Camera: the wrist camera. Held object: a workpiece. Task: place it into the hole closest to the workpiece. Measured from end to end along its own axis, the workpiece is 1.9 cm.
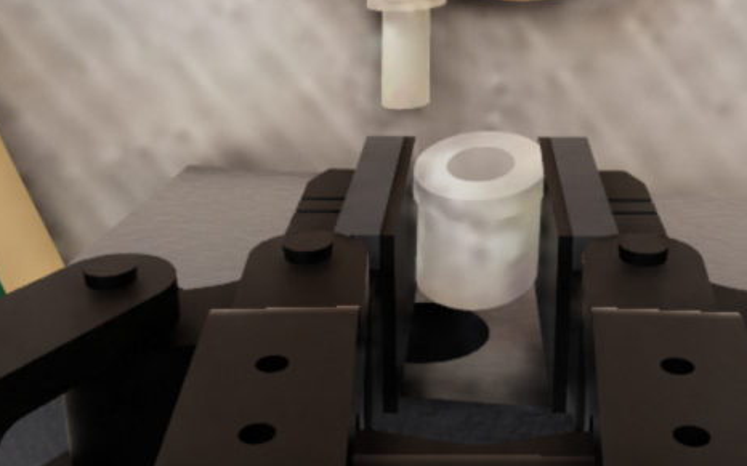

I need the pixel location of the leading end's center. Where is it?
(473, 281)
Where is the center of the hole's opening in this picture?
(421, 331)
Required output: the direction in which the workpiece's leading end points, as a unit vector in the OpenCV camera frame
[-0.04, 0.89, 0.46]
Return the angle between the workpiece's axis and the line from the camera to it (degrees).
56
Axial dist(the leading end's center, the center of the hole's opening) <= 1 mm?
no
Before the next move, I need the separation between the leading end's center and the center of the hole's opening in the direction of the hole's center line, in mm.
6.2
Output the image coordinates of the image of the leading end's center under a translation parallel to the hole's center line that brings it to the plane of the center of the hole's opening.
(472, 322)
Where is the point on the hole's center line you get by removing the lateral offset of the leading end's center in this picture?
(422, 288)
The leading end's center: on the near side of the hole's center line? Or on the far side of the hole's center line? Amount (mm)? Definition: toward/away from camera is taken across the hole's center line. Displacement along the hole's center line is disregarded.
2.9 mm to the far side
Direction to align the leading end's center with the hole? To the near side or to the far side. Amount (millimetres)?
2.9 mm to the near side
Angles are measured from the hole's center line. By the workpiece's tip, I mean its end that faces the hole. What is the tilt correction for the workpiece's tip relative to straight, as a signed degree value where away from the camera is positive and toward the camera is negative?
-11°
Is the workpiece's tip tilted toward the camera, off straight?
No.
